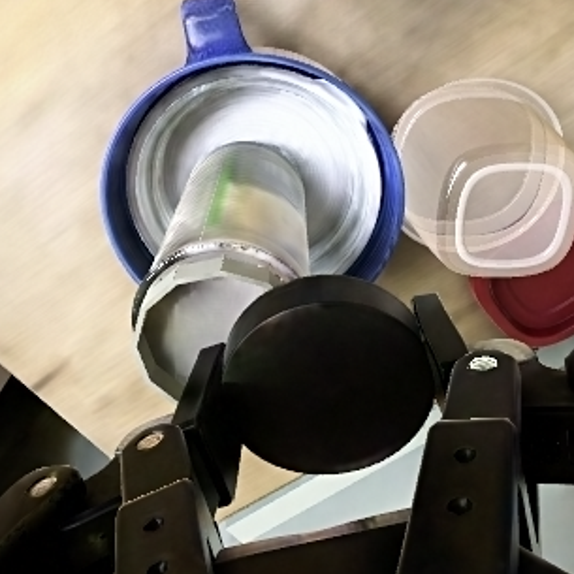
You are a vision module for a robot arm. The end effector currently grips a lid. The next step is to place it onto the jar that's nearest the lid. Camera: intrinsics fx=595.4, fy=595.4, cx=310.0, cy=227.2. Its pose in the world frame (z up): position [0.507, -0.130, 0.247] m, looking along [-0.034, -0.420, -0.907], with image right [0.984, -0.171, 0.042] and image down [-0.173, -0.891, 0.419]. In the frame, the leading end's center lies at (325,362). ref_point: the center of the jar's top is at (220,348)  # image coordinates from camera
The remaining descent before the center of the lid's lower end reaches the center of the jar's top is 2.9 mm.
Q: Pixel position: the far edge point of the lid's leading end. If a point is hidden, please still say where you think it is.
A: (320,440)
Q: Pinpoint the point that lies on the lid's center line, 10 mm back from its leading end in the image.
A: (328,389)
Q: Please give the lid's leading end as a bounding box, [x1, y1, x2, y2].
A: [224, 273, 425, 440]
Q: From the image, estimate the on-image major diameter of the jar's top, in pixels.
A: 176 px
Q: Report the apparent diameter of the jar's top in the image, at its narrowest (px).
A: 143 px
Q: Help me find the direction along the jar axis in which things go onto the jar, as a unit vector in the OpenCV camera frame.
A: [-0.04, -0.42, 0.91]
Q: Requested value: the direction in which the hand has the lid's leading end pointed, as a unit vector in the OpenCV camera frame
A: [-0.04, -0.41, 0.91]
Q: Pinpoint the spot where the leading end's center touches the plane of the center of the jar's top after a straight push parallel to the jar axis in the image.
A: (325,355)
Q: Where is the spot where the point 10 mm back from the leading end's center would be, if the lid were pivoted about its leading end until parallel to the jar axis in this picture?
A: (328,389)
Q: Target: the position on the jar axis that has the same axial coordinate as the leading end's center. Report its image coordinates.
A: (219,355)
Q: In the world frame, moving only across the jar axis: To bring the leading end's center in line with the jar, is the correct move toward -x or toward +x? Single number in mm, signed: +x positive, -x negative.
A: -25.1
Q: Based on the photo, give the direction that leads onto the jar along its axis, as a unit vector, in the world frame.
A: [0.00, 0.00, -1.00]
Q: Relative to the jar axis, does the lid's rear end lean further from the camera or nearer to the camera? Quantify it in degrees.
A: nearer, 1°
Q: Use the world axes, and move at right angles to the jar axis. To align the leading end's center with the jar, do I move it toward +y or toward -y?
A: +y
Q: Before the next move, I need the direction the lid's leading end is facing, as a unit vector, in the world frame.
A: [0.00, -0.01, -1.00]
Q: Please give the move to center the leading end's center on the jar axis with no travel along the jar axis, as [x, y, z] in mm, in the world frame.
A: [-25.1, 7.3, 0.0]
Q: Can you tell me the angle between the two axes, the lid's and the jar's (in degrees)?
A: 1°
